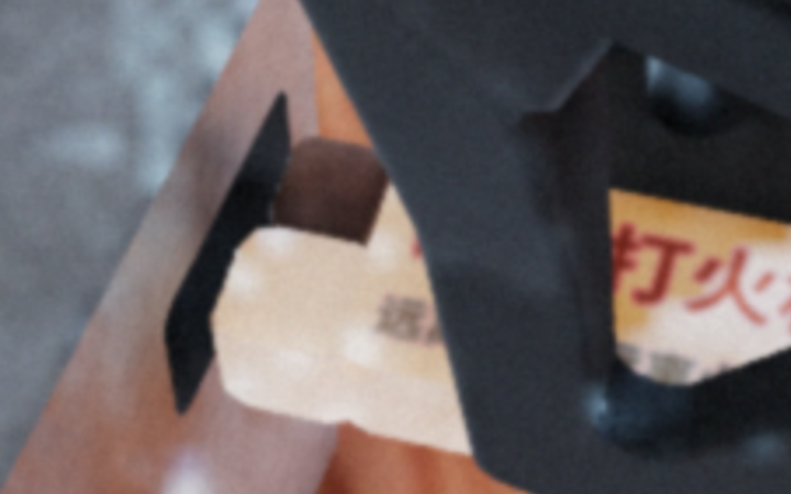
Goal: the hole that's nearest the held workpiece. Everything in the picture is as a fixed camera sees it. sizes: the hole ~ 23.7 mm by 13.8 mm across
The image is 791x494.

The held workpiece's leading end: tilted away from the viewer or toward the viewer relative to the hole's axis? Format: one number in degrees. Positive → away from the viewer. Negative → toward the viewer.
-0.6
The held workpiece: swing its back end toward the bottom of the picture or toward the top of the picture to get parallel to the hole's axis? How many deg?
4.5° down
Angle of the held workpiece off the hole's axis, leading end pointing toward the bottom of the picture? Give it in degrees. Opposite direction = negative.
4.5
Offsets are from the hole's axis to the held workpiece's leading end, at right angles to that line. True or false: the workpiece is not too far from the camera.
True
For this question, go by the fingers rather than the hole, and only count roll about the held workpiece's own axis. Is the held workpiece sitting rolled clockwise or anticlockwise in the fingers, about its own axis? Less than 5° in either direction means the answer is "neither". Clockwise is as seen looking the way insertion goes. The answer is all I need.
neither
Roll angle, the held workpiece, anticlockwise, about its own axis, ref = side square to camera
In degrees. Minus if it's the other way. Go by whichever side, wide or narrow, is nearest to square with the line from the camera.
-33.5
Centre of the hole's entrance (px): (232, 253)
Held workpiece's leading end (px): (248, 261)
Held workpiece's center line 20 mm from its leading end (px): (514, 317)
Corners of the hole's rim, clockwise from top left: (285, 78), (294, 192), (179, 428), (161, 322)
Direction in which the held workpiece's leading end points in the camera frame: [-0.96, -0.22, 0.16]
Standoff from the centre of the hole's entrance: 3.0 mm
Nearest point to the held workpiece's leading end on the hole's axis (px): (269, 264)
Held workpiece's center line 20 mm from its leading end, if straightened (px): (508, 339)
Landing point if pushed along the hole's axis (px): (210, 250)
